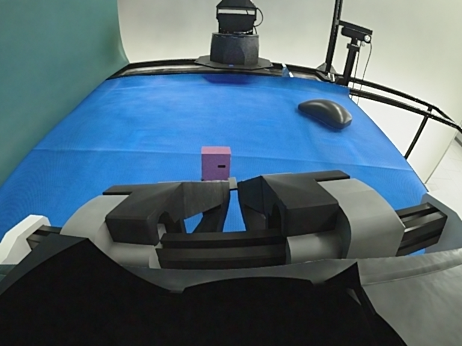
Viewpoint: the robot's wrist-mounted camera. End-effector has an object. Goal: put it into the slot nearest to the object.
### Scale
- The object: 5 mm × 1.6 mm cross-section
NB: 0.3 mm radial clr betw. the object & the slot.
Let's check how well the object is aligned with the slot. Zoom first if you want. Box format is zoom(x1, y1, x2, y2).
zoom(170, 120, 270, 220)
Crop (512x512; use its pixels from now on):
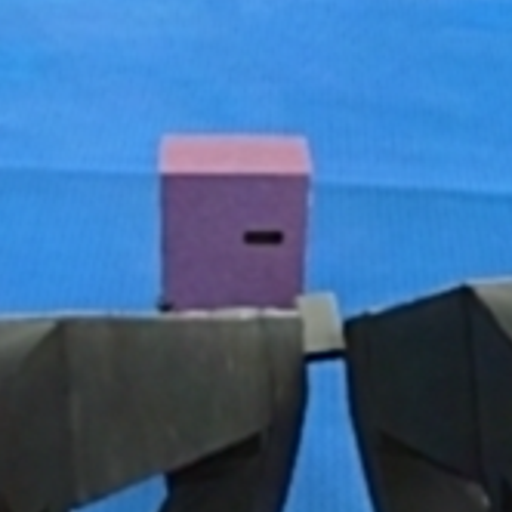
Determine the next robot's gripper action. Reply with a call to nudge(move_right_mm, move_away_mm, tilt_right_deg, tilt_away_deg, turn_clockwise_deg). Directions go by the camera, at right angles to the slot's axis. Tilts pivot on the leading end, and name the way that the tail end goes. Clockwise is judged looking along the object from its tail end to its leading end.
nudge(-5.7, 2.9, -1, 1, 8)
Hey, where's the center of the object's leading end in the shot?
(314, 300)
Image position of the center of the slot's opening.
(263, 237)
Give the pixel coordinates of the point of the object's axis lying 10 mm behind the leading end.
(322, 341)
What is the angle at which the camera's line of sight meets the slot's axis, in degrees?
28 deg
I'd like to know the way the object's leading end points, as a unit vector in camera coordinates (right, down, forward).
[-0.09, -0.47, 0.87]
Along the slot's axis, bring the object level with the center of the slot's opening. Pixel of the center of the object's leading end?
(299, 215)
